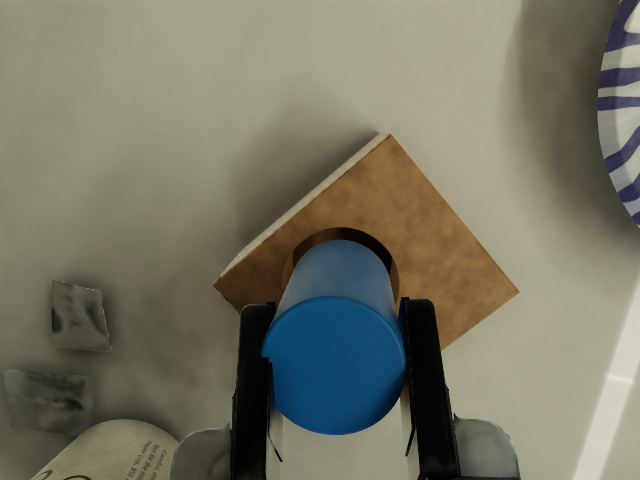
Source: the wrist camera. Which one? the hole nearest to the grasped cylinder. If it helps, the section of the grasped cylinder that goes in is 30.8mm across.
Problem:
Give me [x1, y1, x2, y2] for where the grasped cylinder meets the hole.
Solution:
[230, 150, 500, 420]
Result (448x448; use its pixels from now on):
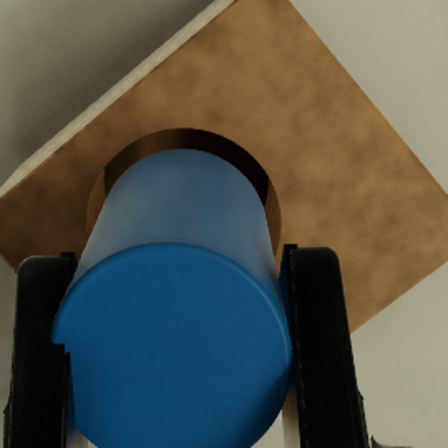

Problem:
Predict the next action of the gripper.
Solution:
It's lined up and straight, so guide it straight in.

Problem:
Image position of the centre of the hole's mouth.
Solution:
(183, 224)

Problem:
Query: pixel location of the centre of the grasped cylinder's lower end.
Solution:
(183, 229)

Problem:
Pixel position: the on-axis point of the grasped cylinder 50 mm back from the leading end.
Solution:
(178, 328)

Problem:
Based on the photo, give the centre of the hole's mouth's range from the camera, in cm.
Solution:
18.4 cm

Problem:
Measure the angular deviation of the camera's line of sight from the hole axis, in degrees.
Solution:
15°

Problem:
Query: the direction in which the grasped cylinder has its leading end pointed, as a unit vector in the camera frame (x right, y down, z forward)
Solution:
[0.05, -0.18, 0.98]

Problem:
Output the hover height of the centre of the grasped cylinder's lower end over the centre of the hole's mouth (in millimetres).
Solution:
5 mm

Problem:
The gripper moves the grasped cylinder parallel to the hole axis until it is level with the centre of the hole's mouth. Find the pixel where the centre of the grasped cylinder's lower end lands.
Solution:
(184, 222)
